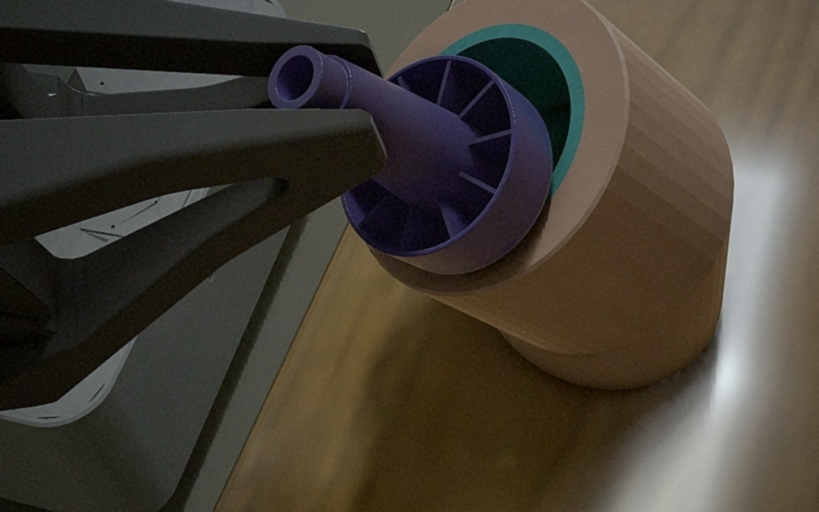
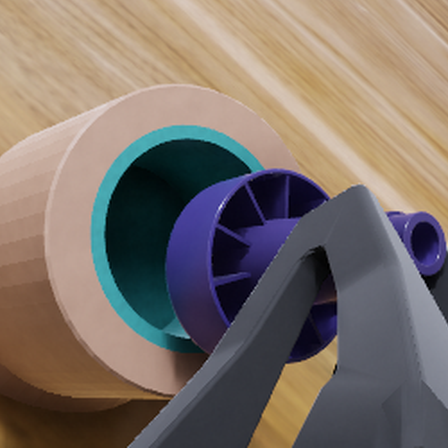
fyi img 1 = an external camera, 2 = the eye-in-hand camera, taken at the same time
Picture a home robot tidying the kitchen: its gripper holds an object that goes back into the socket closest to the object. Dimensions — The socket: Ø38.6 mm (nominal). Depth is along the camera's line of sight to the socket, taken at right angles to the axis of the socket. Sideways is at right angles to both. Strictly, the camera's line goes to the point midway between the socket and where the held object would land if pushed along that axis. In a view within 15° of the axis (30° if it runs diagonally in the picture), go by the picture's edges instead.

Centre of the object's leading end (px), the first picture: (471, 182)
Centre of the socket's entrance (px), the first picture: (479, 135)
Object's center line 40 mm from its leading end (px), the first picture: (335, 101)
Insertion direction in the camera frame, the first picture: [0.61, 0.30, 0.73]
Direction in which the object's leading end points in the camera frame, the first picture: [0.56, 0.27, 0.78]
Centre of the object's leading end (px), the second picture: (235, 271)
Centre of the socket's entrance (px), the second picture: (196, 236)
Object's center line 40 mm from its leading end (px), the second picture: (382, 249)
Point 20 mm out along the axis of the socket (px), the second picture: (256, 224)
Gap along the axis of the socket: 2.0 mm
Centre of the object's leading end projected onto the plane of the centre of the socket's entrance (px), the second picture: (229, 272)
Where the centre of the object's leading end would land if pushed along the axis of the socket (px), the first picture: (477, 186)
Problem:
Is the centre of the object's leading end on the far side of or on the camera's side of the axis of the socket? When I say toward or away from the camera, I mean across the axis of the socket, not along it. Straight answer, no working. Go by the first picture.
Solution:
Camera's side
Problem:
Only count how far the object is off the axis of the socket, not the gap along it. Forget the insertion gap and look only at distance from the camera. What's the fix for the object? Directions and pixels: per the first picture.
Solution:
Move it away from the camera.
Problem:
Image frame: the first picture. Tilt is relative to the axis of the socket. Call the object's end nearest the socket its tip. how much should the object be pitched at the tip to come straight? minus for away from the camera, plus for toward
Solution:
+4°
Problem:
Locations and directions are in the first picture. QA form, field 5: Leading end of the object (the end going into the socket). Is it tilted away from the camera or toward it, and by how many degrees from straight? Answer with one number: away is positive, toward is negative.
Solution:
4°
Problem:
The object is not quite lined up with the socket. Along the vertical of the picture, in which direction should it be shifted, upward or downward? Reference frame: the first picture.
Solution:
Upward
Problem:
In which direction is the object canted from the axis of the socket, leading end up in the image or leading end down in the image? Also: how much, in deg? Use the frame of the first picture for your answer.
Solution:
0°
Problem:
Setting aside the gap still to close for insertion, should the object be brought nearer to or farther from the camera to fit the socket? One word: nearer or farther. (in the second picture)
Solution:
nearer
